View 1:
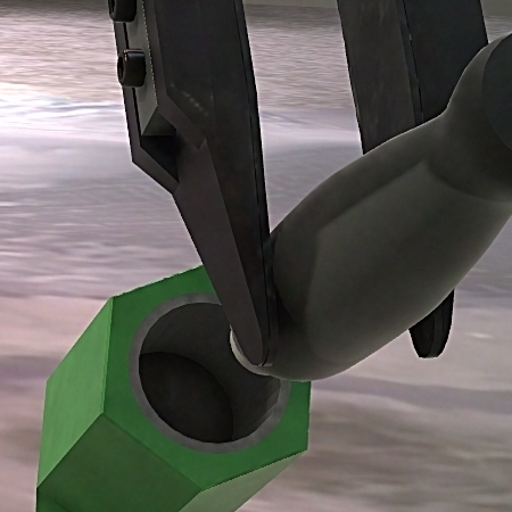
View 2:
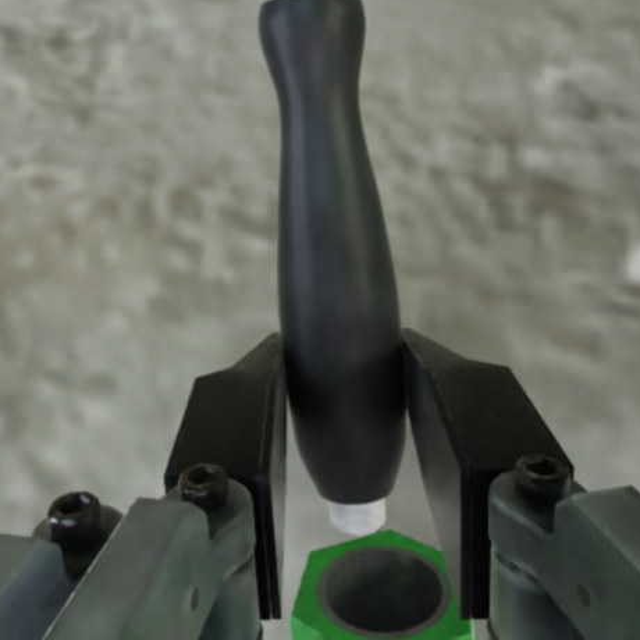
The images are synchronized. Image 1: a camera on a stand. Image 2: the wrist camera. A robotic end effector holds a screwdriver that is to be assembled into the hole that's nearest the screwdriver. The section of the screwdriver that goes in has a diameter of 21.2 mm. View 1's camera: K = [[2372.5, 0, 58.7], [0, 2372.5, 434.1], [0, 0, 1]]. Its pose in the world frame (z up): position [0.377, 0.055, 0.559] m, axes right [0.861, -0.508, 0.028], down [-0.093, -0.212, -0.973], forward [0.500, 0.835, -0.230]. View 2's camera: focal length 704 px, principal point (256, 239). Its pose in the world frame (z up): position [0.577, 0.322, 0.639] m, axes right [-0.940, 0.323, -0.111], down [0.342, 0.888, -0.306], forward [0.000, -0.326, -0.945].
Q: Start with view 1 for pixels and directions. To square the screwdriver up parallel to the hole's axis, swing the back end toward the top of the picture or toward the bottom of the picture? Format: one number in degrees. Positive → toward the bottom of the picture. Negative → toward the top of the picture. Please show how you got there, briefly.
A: Leading end at (262, 342)
50 mm back along its center line: (393, 233)
If it were straight, that would be at (390, 210)
The difference has a component of 21.7 px toward the bottom of the picture
At about 7.32 px/mm, that's 21.7 / 7.32 = 3.0 mm
Its back end leans asin(3.0 / 50) = 3° that way, so its leading end points toward the top of the picture
So: -3

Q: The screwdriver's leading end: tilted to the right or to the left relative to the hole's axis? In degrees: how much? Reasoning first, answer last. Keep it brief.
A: Leading end at (262, 342)
50 mm back along its center line: (393, 233)
If it were straight, that would be at (390, 210)
The difference has a component of 1.8 px to the right
At about 7.45 px/mm, that's 1.8 / 7.45 = 0.2 mm
Its back end leans asin(0.2 / 50) = 0° that way
So: 0°
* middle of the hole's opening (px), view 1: (210, 372)
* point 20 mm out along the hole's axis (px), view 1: (252, 327)
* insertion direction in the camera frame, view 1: [-0.25, 0.30, 0.92]
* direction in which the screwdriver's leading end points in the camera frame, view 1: [-0.25, 0.24, 0.94]
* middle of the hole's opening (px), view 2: (382, 588)
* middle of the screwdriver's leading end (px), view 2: (358, 520)
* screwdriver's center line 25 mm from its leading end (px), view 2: (346, 396)
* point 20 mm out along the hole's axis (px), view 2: (374, 495)
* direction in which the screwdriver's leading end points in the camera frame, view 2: [0.11, 0.98, 0.15]
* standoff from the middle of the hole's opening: 14.7 mm
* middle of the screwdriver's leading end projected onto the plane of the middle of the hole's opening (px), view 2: (364, 587)
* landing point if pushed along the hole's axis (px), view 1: (231, 374)
